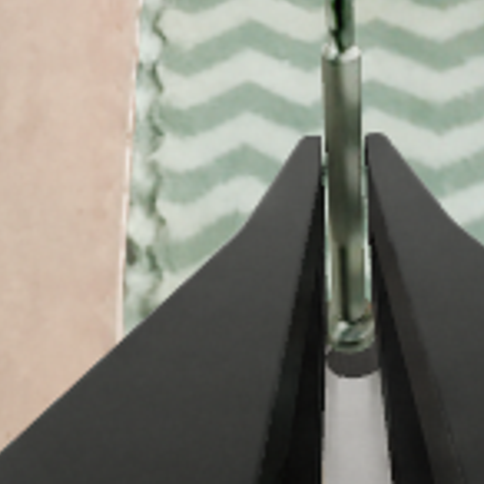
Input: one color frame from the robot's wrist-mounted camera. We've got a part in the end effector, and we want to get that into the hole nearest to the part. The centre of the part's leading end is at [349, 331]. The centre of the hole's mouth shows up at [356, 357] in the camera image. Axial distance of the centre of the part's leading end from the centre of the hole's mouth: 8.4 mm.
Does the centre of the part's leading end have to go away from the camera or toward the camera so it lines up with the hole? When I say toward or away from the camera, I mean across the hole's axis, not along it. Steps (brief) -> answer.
Leading end at [349, 331], hole at [356, 357]
Gap along the axis ≈ 8.4 mm
Pushed straight in, it lands at [354, 372]
Its miss has a component of 14.7 px toward the camera
Scale that way ≈ 3.56 px/mm
Offset = 14.7 / 3.56 = 4.1 mm
So: away
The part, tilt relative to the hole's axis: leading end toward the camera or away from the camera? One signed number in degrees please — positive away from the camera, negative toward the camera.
18
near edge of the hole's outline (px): [358, 378]
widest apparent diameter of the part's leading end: 57 px
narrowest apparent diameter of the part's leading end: 48 px
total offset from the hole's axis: 4.2 mm
